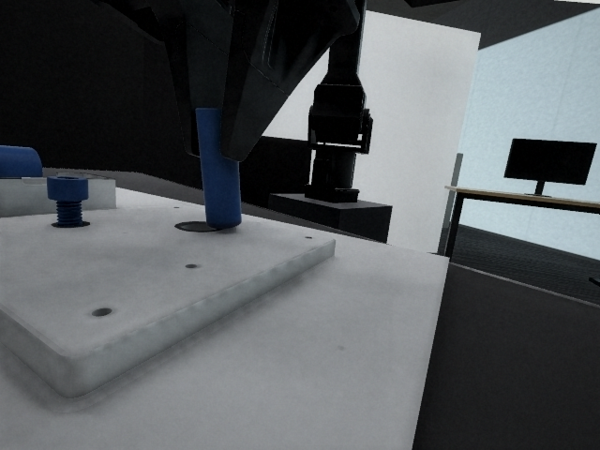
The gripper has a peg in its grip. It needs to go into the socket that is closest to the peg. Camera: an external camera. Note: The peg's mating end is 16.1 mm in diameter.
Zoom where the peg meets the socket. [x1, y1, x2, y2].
[100, 60, 300, 260]
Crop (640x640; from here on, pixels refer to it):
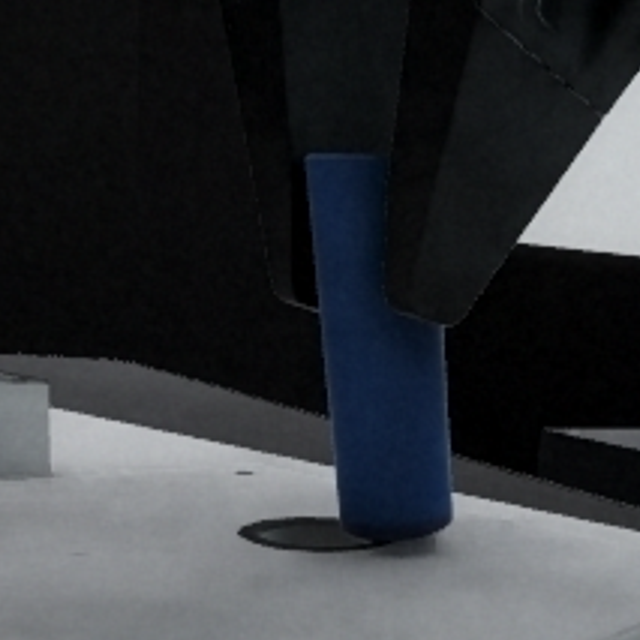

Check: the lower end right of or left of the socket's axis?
Right

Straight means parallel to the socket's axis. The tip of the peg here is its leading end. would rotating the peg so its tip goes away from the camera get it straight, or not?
no

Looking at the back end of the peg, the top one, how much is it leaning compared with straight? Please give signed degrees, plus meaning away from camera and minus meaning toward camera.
-7°
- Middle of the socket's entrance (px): (320, 532)
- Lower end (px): (397, 523)
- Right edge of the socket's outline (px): (381, 534)
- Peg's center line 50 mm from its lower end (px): (369, 156)
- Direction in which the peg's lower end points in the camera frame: [-0.02, 0.94, 0.35]
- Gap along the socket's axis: 2.2 mm
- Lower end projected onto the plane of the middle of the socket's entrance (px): (397, 537)
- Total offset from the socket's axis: 10.9 mm
